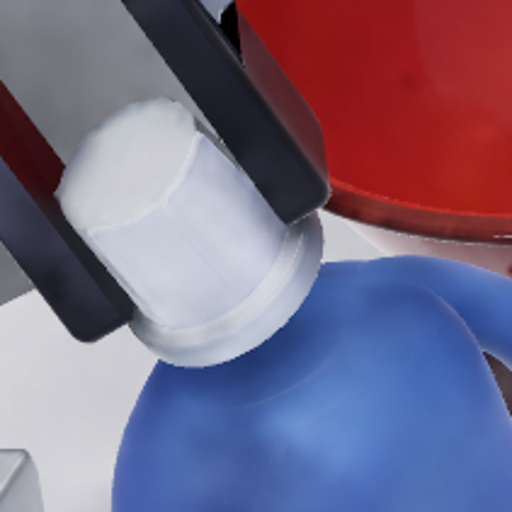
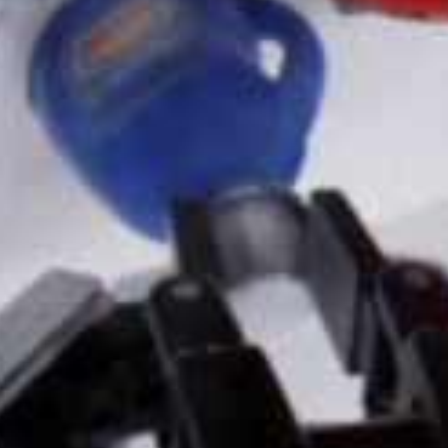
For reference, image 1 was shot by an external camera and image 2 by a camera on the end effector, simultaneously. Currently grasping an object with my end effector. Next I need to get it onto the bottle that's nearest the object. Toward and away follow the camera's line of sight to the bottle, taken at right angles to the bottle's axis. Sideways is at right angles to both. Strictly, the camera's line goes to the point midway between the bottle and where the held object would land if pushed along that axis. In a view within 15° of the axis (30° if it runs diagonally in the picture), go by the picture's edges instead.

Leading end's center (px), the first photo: (232, 278)
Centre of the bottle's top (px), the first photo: (257, 340)
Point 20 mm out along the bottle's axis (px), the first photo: (200, 214)
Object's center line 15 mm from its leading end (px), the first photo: (165, 206)
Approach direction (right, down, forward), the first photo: [0.32, 0.76, 0.57]
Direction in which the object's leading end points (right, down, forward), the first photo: [0.49, 0.57, 0.66]
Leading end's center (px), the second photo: (248, 225)
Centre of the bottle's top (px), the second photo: (228, 190)
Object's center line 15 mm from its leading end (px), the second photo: (258, 275)
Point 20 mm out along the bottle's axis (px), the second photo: (262, 238)
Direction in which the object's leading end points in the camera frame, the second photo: [0.01, -0.61, 0.79]
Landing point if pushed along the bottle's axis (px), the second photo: (230, 198)
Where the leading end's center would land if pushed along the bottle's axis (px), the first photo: (264, 349)
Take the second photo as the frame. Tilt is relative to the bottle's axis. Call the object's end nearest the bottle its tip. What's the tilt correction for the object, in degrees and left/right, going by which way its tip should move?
16° left
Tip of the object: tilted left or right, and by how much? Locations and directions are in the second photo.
Right by 16°
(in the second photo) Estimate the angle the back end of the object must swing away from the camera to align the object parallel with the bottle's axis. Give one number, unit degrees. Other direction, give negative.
-1
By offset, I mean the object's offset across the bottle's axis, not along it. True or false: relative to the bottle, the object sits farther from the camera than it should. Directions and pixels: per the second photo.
True
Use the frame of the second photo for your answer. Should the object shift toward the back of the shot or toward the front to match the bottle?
Toward the front
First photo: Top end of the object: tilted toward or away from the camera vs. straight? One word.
toward
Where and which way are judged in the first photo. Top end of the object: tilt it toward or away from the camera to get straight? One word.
away
